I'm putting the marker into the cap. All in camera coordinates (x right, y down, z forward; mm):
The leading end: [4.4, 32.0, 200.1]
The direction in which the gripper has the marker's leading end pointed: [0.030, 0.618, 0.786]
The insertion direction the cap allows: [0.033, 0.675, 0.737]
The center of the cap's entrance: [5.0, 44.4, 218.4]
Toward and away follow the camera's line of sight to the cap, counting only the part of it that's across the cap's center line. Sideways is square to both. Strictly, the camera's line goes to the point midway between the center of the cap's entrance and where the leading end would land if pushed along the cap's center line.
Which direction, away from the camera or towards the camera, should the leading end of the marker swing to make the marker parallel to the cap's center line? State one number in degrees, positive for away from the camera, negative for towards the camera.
-4.3
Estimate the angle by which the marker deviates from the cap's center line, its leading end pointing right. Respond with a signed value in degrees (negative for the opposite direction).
-0.1
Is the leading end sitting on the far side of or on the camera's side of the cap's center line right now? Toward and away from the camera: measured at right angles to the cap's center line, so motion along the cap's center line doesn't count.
camera's side
